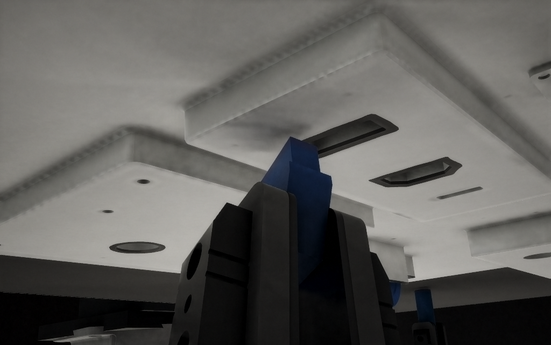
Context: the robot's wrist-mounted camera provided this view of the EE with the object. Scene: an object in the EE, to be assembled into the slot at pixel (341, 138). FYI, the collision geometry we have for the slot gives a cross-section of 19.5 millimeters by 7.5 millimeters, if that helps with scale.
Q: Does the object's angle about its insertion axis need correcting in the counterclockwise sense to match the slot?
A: No.
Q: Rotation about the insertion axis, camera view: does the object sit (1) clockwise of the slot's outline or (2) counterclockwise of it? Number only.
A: 2
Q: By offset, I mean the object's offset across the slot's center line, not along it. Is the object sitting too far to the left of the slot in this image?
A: Yes
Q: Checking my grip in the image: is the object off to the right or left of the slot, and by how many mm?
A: Left, 13 mm
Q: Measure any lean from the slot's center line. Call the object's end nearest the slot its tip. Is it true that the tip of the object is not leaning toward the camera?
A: Yes
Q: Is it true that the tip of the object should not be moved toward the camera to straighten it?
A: No
